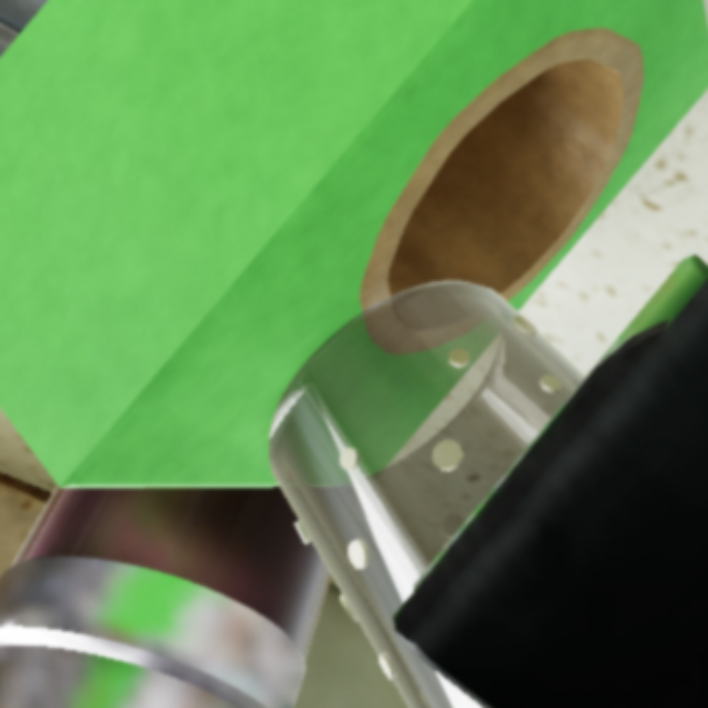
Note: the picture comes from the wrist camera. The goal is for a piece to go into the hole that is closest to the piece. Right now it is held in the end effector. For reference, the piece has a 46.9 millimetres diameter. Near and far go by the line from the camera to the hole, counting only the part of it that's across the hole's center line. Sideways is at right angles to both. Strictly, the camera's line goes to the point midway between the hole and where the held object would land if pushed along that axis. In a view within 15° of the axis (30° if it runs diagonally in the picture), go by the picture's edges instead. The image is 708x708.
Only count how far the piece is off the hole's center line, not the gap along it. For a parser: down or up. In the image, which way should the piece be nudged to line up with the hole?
up
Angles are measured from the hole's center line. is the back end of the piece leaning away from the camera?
no
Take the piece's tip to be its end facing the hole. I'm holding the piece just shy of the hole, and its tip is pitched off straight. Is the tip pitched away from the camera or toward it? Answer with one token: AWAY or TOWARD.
AWAY
